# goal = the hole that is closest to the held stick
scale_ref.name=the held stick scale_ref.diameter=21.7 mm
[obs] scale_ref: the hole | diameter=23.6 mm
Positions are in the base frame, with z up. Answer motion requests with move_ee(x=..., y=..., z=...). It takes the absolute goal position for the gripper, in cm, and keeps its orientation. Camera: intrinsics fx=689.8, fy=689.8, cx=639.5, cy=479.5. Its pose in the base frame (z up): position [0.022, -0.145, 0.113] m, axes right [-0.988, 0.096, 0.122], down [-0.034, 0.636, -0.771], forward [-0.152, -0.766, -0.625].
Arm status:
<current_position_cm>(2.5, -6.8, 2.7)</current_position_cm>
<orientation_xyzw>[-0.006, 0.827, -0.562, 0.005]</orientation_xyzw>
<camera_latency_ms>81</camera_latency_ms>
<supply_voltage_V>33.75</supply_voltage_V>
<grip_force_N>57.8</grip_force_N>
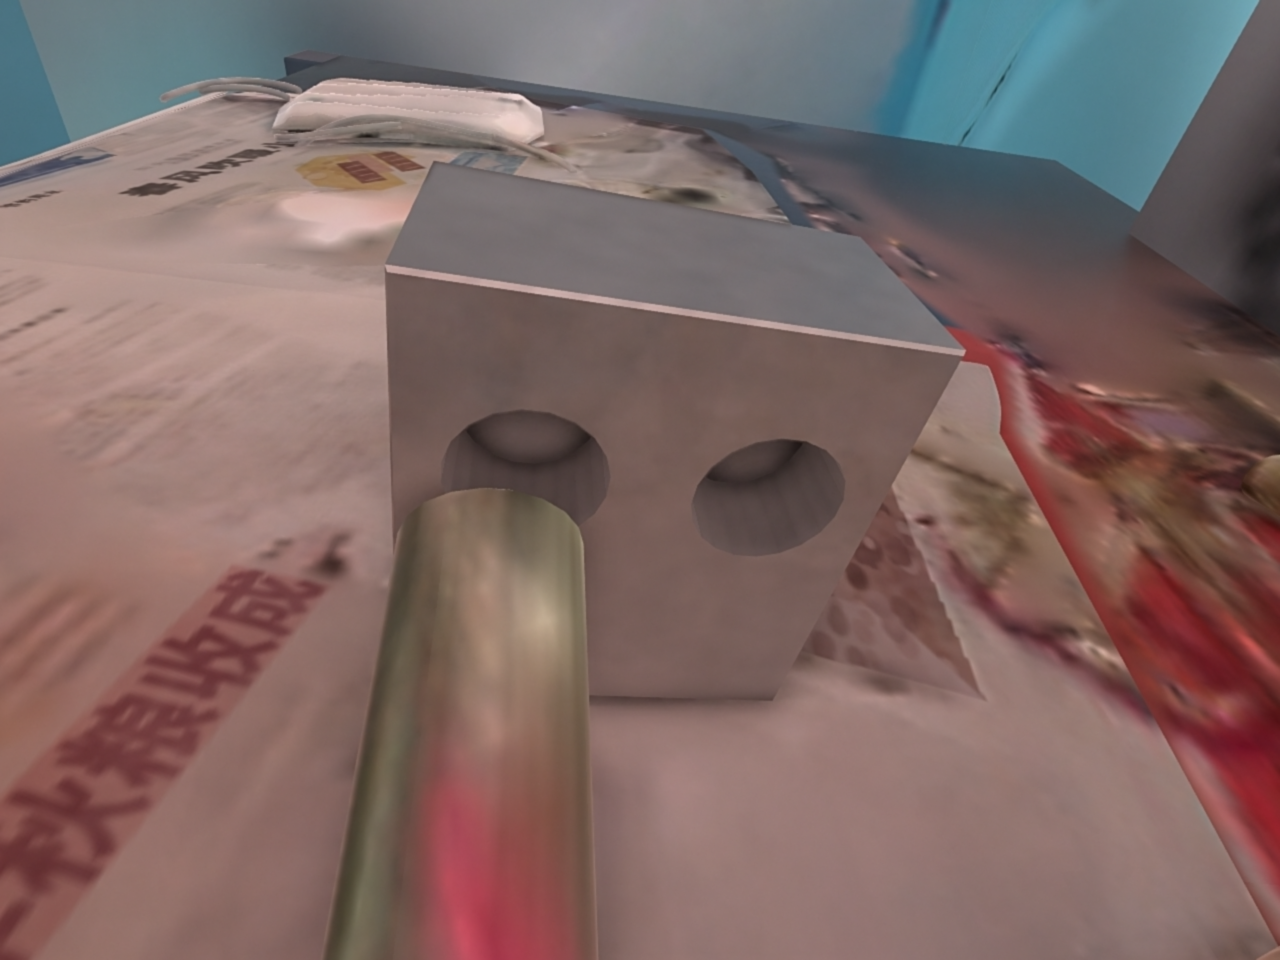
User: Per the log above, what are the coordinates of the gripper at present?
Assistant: (2.5, -6.8, 2.7)

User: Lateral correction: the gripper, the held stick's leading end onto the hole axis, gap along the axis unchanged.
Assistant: move_ee(x=2.1, y=-6.8, z=2.4)
